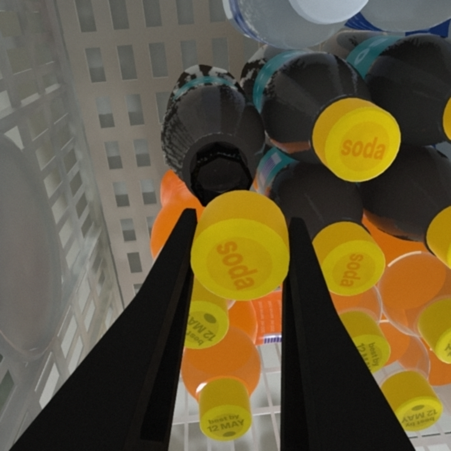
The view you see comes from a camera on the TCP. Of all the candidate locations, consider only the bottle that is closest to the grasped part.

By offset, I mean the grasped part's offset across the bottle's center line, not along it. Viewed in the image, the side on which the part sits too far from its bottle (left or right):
Right

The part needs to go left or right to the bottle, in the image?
Left

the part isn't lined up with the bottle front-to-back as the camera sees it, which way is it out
back, away from the camera

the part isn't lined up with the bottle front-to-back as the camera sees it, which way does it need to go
forward, toward the camera

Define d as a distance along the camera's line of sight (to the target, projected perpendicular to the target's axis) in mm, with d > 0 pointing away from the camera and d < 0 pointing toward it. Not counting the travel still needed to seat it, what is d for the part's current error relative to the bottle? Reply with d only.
5.6

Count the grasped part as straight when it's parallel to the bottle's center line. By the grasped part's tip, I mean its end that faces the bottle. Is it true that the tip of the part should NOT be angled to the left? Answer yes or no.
no

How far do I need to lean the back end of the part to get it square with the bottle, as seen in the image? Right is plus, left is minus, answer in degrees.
9°
